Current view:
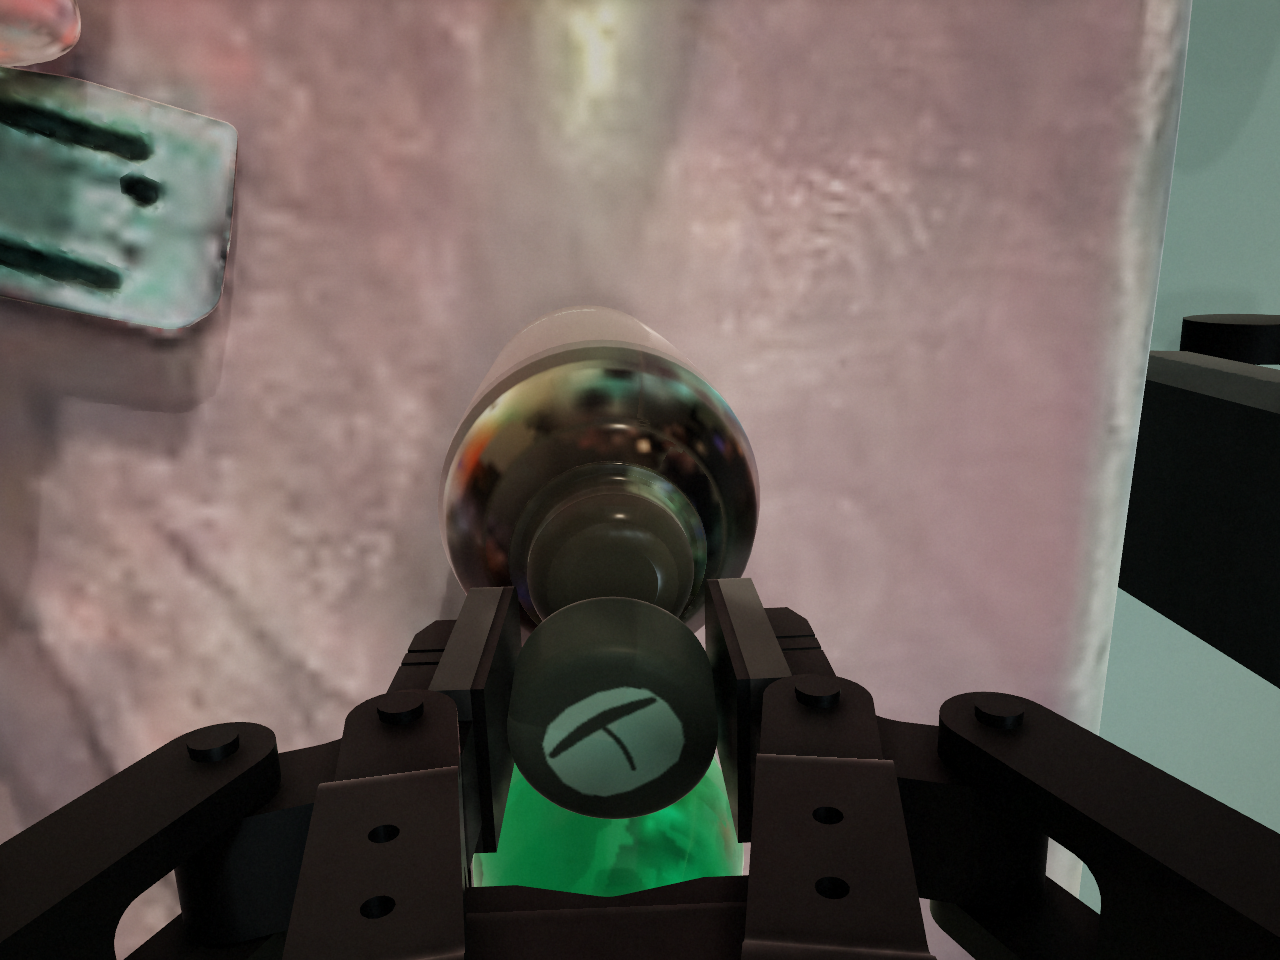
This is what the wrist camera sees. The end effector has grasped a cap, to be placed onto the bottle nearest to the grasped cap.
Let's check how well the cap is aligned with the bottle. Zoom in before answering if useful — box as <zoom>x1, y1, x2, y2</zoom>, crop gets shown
<zoom>430, 490, 870, 930</zoom>
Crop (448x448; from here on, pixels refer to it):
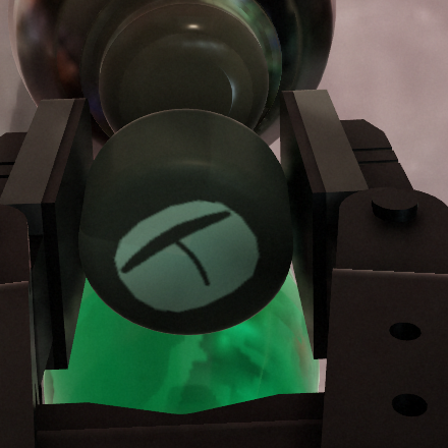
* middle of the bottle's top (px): (186, 99)
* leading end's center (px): (187, 190)
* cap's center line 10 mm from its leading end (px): (188, 232)
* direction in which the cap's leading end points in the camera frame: [-0.03, -0.39, 0.92]
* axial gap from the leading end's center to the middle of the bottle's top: 5.0 mm
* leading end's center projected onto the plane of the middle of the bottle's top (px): (184, 176)

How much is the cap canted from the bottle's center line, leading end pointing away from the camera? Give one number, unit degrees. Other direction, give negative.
-8

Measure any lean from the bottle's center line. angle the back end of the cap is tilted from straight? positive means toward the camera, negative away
-8°

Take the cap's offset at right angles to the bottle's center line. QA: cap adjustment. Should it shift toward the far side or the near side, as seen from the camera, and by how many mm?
Near side, 12.1 mm

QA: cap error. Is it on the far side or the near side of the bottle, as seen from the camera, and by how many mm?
Far side, 12.1 mm

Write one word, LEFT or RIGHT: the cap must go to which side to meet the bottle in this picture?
RIGHT

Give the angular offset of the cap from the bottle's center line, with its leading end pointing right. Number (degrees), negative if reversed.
5

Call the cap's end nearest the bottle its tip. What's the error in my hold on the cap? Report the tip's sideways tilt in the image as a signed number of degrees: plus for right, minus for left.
5°
